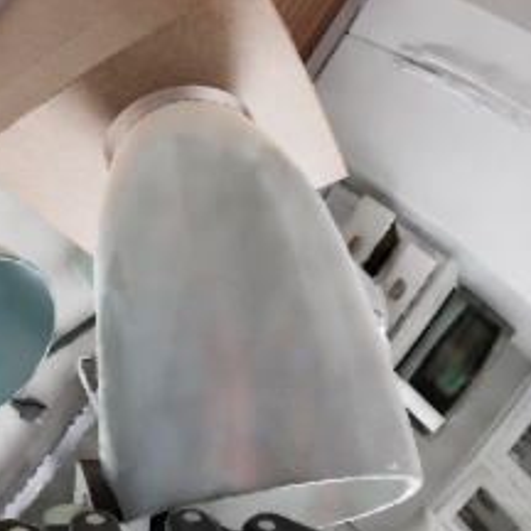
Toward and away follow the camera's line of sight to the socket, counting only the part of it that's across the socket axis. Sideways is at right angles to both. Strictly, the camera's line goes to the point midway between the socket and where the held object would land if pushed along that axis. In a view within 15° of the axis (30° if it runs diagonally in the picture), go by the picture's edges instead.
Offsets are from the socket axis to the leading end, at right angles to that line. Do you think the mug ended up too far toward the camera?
Yes

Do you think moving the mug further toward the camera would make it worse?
Yes
